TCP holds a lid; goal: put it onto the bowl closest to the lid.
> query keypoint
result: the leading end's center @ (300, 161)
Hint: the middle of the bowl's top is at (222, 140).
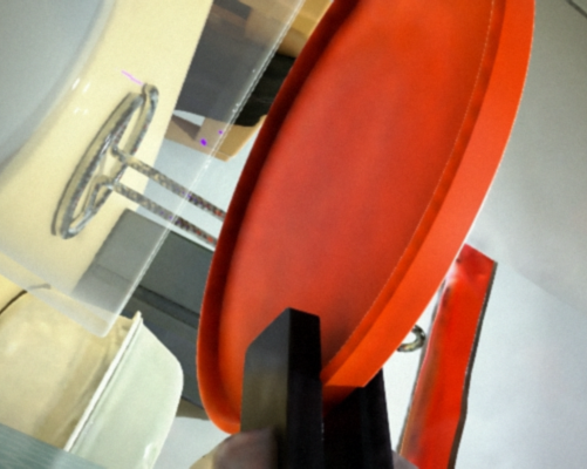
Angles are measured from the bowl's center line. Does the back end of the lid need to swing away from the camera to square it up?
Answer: No
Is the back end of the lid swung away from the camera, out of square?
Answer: Yes
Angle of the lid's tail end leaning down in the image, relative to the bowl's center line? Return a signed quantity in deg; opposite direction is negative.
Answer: -7
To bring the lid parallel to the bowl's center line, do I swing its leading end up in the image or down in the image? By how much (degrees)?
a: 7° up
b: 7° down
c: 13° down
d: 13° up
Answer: a
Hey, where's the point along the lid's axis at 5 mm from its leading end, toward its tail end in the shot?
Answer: (313, 168)
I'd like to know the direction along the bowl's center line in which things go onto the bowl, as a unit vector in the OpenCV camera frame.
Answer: [-0.84, -0.49, -0.23]
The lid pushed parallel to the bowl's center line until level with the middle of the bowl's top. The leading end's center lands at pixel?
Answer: (233, 120)
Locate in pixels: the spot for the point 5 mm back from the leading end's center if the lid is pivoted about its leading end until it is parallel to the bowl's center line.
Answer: (313, 170)
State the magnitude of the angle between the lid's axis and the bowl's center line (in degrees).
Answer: 11°
